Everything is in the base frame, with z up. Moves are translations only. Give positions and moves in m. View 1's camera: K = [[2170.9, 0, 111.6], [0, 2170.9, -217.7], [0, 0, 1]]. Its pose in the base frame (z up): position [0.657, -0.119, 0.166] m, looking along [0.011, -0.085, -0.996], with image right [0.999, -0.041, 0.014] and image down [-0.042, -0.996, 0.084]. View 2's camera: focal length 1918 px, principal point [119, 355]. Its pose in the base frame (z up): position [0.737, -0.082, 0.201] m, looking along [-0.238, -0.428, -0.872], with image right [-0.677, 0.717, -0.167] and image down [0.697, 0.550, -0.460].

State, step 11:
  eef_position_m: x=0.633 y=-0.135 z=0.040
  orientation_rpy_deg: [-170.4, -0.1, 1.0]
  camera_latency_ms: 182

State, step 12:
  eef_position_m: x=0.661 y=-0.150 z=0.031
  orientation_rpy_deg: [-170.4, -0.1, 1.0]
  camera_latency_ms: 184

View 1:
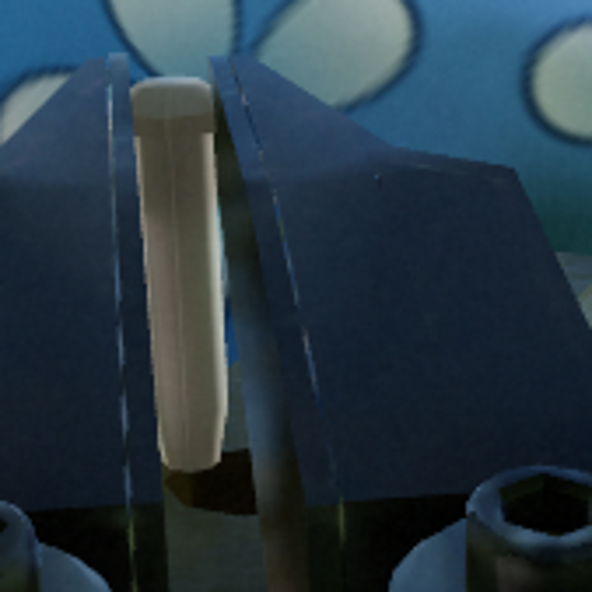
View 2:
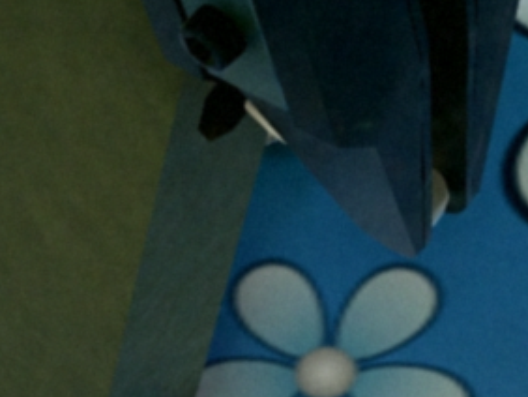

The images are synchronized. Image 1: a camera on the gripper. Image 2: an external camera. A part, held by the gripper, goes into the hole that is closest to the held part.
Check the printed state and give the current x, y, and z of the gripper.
x=0.661 y=-0.150 z=0.031

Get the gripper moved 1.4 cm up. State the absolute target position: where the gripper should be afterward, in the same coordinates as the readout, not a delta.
x=0.661 y=-0.150 z=0.045

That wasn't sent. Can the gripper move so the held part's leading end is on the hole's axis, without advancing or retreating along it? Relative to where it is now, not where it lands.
x=0.003 y=0.000 z=0.003

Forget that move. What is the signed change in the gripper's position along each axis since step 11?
x=0.028 y=-0.015 z=-0.009
